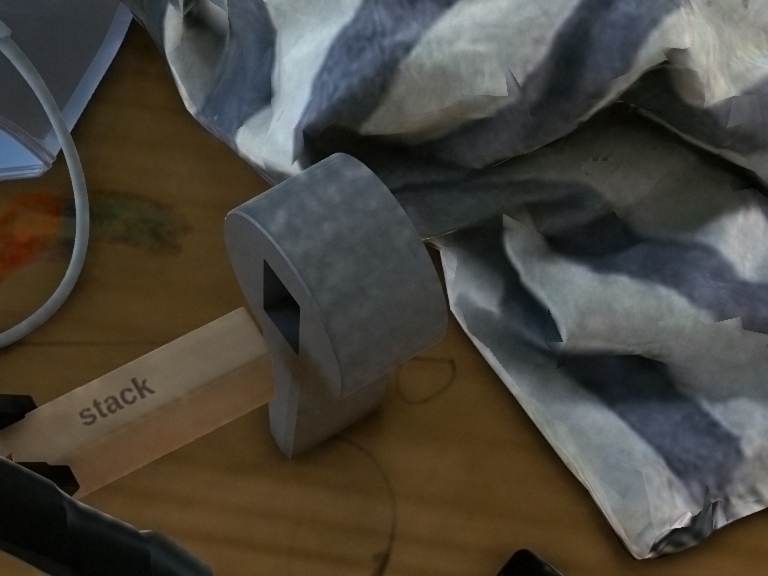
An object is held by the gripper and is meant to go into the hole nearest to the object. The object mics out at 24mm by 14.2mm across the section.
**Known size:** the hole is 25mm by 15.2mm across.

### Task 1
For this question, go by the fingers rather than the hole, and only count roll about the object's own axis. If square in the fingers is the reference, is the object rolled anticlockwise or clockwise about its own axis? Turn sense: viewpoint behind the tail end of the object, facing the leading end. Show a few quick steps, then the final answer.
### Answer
Across its leading end, its midline runs from x=246, y=329 to x=275, y=375
Square in the fingers, that would run from x=246, y=328 to x=275, y=376
So it's rolled about 2° anticlockwise
Answer: anticlockwise
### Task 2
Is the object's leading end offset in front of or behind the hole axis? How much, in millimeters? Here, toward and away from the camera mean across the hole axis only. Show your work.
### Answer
Leading end at x=260, y=352, hole at x=281, y=308
Gap along the axis ≈ 6.9 mm
Pushed straight in, it lands at x=285, y=338
Its miss has a component of 11.5 px away from the viewer
Scale that way ≈ 1.11 px/mm
Offset = 11.5 / 1.11 = 10.4 mm
Answer: 10.4 mm behind
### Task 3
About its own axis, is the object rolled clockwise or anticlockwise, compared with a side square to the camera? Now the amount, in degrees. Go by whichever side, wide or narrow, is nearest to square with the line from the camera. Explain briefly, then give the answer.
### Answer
Across its leading end, its midline runs from x=246, y=329 to x=275, y=375
Square to the camera, that would run from x=247, y=325 to x=274, y=379
So it's rolled about 26° anticlockwise
Answer: 26 degrees anticlockwise
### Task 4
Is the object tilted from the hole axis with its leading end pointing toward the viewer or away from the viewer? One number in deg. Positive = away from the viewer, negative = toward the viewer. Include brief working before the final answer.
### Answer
Leading end at x=260, y=352
50 mm back along its center line: x=68, y=448
If it were straight, that would be at x=75, y=459
The difference has a component of 2.2 px away from the viewer
At about 0.66 px/mm, that's 2.2 / 0.66 = 3.3 mm
Its tail end leans asin(3.3 / 50) = 4° that way, so its leading end points toward the viewer
Answer: -4
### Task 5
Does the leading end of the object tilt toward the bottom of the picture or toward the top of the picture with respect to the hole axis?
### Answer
down
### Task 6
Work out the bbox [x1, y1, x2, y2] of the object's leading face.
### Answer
[243, 304, 277, 398]
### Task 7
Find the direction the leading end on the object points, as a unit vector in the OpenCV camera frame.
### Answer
[0.87, -0.44, 0.24]
